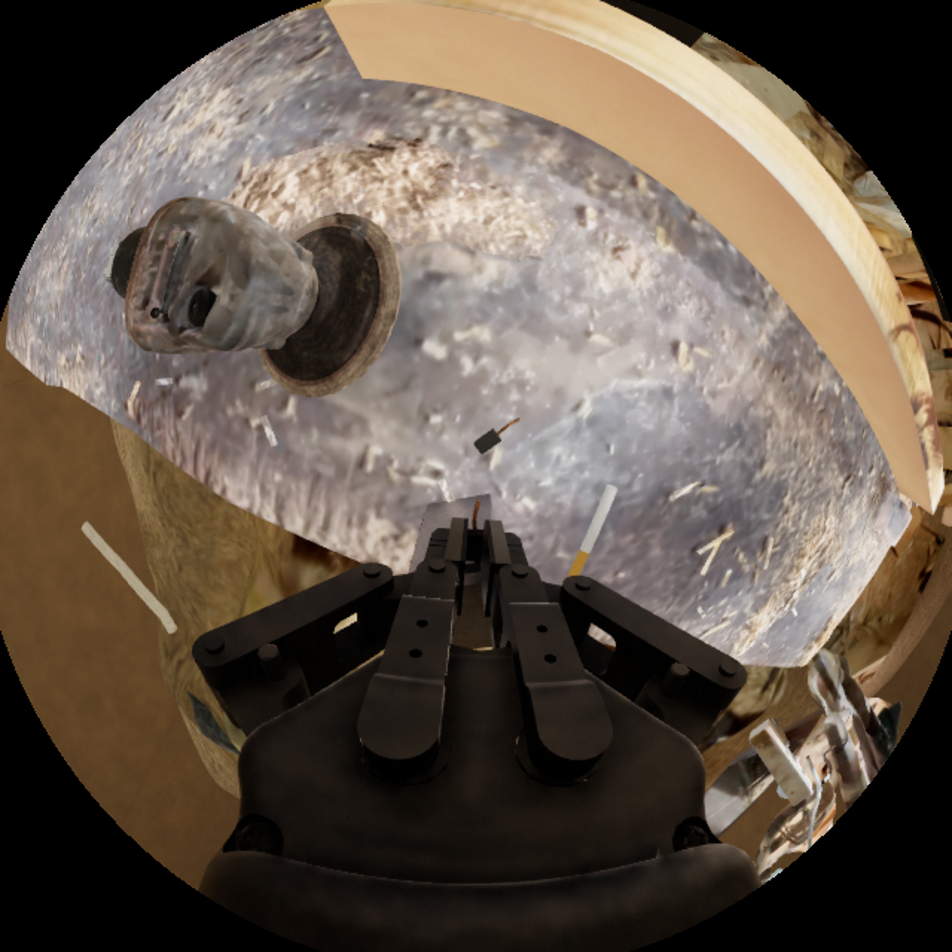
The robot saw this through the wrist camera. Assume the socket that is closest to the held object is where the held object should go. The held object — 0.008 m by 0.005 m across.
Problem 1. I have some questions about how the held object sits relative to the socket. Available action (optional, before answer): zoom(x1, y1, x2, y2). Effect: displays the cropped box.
zoom(380, 460, 530, 610)
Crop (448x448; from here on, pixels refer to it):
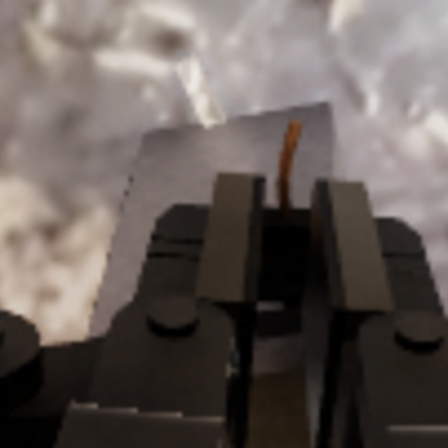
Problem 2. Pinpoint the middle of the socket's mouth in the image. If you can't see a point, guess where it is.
(283,322)
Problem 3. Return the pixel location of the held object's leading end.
(279,294)
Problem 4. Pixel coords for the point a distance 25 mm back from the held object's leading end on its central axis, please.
(293,148)
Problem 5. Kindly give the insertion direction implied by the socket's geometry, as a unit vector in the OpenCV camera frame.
[0.19, 0.91, 0.38]
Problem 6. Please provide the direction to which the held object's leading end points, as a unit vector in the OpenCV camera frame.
[-0.08, 0.90, 0.43]
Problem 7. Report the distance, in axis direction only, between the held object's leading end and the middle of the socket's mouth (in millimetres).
2.9 mm
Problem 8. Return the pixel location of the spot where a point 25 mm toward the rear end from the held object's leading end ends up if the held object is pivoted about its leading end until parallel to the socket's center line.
(243,146)
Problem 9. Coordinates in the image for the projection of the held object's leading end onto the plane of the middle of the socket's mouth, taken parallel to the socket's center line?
(283,309)
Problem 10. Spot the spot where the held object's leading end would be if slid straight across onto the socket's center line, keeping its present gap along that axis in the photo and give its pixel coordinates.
(279,306)
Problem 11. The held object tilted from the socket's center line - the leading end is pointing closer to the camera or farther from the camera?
Farther
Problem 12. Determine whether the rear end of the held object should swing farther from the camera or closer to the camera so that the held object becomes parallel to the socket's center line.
Farther
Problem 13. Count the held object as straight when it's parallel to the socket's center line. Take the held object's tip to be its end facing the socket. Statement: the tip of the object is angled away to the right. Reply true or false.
false
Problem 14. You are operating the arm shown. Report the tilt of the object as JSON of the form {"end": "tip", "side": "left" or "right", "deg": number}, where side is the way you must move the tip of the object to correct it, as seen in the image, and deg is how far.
{"end": "tip", "side": "right", "deg": 15}
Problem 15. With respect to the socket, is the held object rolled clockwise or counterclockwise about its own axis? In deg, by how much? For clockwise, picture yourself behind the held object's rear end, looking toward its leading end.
Unclear from this view: somewhere between 5° clockwise and 27° counterclockwise. A closer look or another angle would help.
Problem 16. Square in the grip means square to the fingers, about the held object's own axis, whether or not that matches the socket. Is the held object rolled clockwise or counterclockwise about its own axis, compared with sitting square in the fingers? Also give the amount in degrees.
Hard to tell from this view: somewhere between 9° clockwise and 23° counterclockwise. I'd look again from closer, or from another side.
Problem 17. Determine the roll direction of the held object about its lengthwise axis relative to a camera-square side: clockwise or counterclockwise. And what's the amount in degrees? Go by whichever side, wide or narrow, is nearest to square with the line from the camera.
Can't tell exactly from this view: somewhere between 22° clockwise and 9° counterclockwise. I'd look again from closer, or from another side.
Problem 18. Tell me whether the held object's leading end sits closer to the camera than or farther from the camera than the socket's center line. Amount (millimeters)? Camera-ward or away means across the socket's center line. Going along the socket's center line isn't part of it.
Farther, 3.0 mm
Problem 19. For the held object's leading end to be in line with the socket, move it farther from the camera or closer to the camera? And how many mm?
Closer, 3.0 mm
